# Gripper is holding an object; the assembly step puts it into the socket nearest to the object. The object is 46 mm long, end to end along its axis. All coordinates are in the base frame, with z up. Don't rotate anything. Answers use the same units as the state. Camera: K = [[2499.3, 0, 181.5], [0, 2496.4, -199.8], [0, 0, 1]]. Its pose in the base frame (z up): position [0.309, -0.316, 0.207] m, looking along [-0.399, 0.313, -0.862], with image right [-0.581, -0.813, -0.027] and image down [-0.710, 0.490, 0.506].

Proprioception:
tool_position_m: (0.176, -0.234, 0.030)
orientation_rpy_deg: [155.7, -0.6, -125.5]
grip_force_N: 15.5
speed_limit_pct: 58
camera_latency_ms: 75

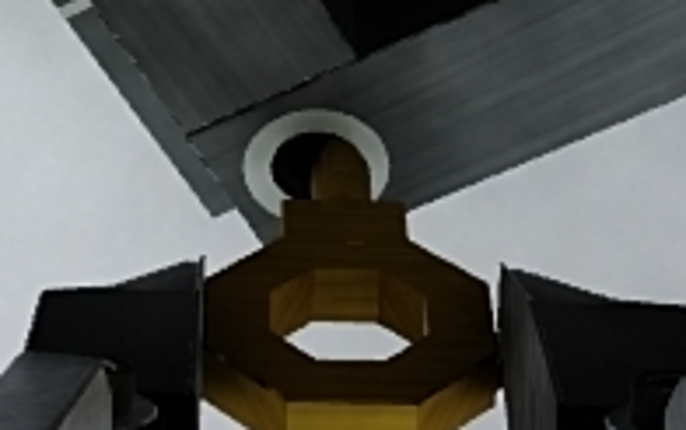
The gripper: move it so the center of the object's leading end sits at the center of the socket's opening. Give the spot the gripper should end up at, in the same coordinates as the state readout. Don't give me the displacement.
(0.175, -0.230, 0.028)
